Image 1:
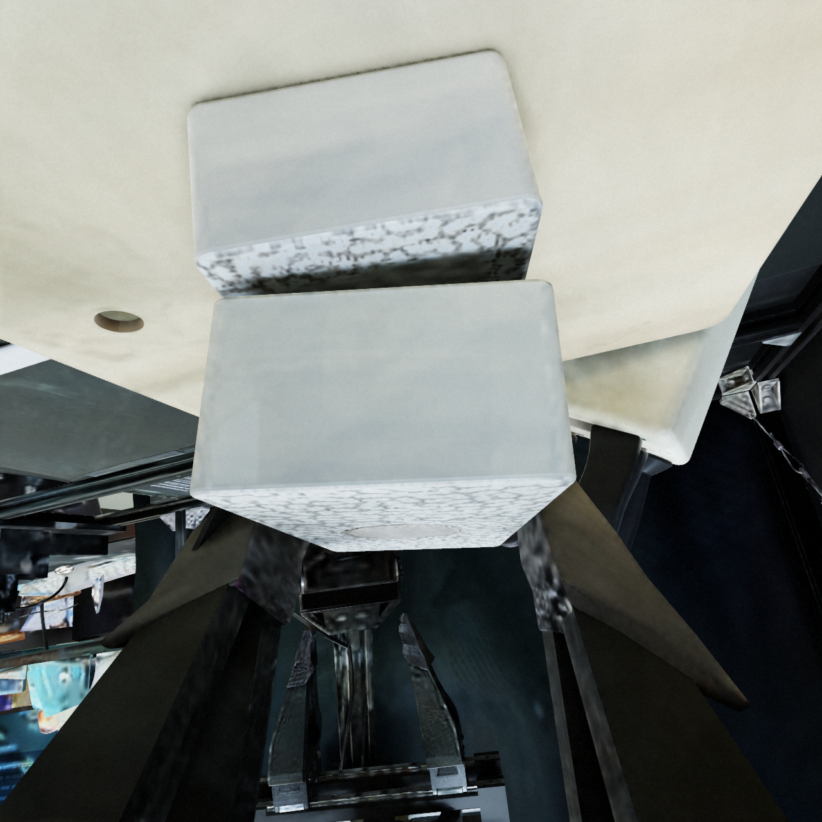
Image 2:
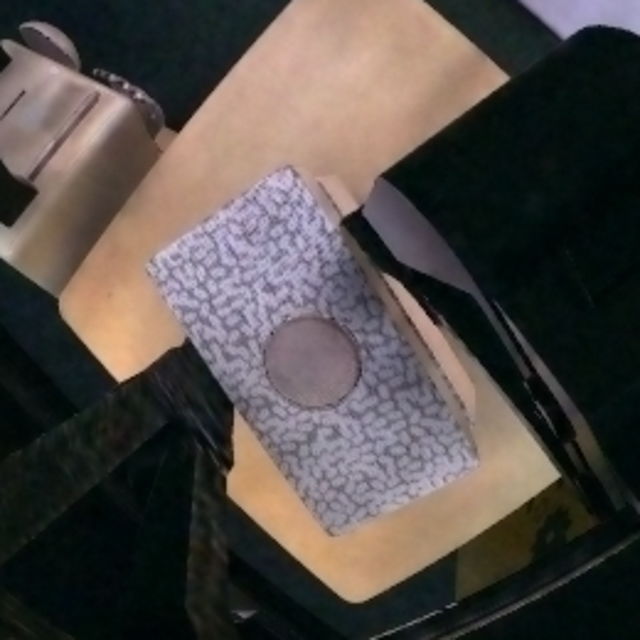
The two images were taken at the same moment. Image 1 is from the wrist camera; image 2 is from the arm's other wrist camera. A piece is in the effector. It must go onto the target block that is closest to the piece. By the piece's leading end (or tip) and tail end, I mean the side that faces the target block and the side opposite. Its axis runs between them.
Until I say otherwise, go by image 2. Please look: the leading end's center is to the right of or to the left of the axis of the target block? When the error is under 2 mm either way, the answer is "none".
none
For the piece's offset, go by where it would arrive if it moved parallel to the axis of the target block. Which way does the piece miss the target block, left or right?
left
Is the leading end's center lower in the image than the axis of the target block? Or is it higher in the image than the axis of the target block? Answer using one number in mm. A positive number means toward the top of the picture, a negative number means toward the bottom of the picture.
2.6
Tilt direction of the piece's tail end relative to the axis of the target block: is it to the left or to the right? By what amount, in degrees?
right, 6°
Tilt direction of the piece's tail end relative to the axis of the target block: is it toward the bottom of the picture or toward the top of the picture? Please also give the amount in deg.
up, 2°
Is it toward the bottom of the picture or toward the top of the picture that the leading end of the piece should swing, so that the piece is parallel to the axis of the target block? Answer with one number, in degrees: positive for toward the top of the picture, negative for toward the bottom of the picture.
2
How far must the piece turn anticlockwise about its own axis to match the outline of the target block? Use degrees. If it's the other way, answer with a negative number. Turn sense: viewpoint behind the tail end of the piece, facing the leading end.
1
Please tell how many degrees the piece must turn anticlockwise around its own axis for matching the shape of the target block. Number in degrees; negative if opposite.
1
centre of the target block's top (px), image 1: (398, 365)
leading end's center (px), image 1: (402, 402)
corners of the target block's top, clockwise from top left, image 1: (178, 255), (551, 194), (494, 413), (333, 438)
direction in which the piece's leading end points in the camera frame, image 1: [-0.03, -0.94, 0.33]
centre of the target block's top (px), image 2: (337, 344)
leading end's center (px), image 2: (325, 340)
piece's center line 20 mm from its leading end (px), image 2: (313, 368)
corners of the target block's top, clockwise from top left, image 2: (195, 260), (316, 171), (481, 428), (352, 490)
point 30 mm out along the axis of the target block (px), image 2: (304, 394)
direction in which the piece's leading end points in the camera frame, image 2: [0.19, -0.15, 0.97]
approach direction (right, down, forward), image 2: [0.29, -0.19, 0.94]
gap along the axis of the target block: 5.4 mm
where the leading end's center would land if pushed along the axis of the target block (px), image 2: (331, 333)
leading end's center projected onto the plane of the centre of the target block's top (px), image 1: (398, 372)
